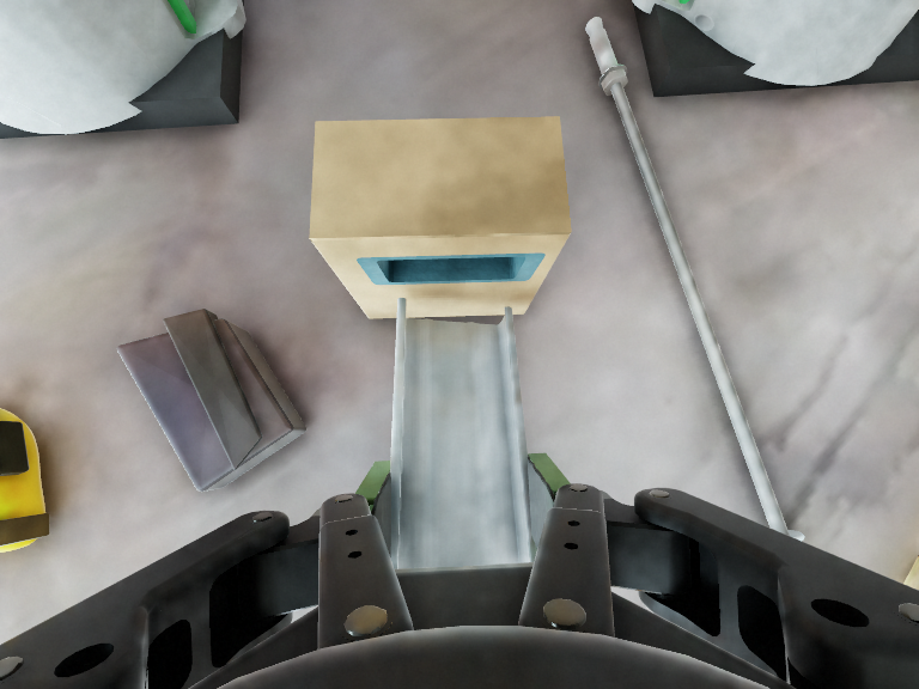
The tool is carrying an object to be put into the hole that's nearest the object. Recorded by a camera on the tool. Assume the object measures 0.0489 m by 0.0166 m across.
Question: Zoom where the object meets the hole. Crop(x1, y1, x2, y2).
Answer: crop(190, 180, 670, 660)
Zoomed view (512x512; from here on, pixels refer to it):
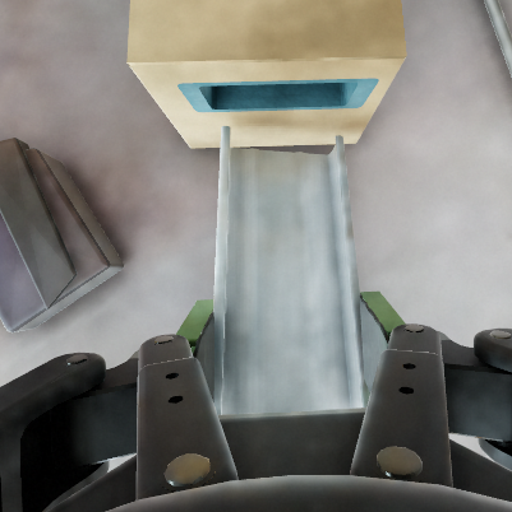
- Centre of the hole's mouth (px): [278, 96]
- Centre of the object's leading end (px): [280, 141]
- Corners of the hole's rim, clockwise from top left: [198, 86], [358, 82], [348, 106], [209, 109]
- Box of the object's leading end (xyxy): [219, 125, 344, 156]
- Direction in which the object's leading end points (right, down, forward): [-0.03, -0.89, 0.45]
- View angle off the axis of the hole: 67°
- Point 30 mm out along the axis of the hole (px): [281, 178]
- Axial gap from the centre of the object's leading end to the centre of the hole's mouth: 9 mm
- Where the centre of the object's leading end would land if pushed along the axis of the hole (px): [280, 120]
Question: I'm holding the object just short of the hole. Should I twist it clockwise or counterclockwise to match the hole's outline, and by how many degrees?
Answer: Counterclockwise, 11 degrees.
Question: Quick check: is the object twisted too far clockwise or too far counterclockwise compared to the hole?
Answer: clockwise
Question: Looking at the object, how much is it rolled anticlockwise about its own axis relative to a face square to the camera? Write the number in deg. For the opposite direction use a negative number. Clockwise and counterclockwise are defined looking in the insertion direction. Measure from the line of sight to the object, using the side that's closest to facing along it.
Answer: -12
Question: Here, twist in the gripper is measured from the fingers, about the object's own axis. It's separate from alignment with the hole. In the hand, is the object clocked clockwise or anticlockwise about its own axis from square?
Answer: Clockwise
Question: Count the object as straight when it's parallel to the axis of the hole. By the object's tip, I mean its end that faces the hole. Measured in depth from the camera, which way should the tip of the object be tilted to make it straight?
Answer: Toward the camera
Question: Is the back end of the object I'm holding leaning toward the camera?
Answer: Yes.
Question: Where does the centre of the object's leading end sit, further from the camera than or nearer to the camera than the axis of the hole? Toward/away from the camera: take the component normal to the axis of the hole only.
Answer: Further
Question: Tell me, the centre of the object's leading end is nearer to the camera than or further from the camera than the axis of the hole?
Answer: Further
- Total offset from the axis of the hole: 24 mm
